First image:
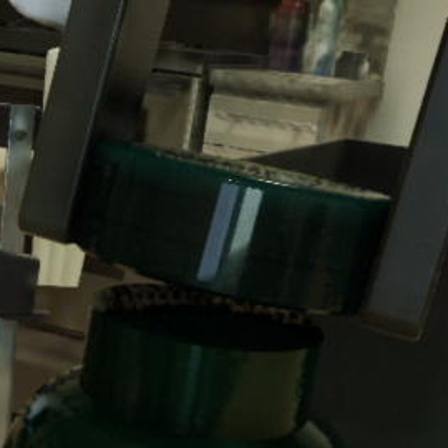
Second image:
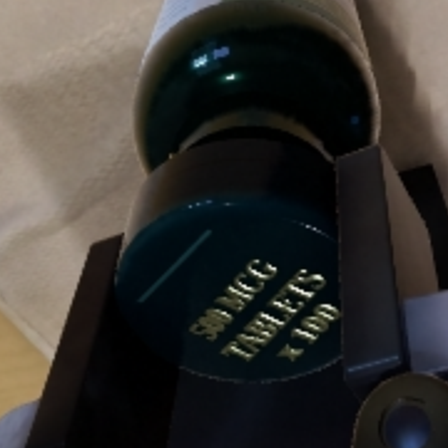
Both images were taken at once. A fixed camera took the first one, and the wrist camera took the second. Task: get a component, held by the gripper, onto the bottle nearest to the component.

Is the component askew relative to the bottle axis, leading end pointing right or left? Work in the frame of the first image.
left

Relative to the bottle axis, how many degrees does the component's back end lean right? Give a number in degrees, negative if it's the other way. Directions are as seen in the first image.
4

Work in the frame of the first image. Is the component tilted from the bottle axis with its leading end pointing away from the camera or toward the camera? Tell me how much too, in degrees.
toward, 4°

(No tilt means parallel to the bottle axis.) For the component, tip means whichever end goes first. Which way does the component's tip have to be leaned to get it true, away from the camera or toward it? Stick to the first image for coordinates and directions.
Away

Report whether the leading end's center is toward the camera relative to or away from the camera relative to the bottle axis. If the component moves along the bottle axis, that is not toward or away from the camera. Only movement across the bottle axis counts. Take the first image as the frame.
away

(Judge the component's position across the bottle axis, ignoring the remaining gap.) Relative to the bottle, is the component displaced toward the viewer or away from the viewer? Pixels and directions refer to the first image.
Away from the viewer
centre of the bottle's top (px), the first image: (205, 314)
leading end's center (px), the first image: (220, 273)
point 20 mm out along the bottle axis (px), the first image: (230, 164)
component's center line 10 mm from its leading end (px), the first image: (238, 199)
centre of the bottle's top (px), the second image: (252, 202)
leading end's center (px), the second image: (250, 232)
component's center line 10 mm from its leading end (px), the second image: (248, 281)
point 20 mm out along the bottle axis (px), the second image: (248, 289)
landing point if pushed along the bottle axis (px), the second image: (251, 210)
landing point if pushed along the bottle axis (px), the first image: (213, 313)
